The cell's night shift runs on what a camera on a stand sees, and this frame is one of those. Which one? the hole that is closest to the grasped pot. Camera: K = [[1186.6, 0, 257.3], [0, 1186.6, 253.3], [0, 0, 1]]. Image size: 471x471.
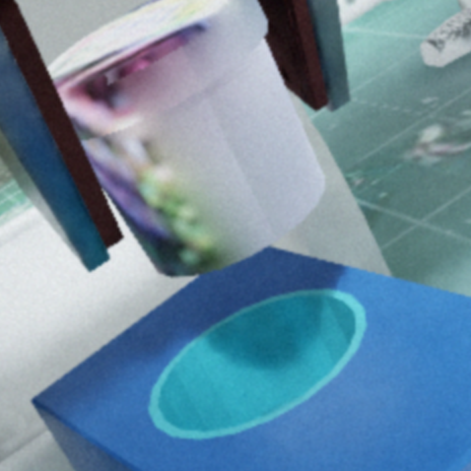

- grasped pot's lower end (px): (237, 219)
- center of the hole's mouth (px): (255, 359)
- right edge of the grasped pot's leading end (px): (322, 173)
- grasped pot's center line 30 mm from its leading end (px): (139, 38)
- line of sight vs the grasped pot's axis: 68°
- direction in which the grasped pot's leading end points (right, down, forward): [0.43, 0.81, 0.40]
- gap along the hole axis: 18 mm
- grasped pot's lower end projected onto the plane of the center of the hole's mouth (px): (287, 317)
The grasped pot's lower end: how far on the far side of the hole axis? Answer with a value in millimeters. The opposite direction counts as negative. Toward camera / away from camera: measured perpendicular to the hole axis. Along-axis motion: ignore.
7
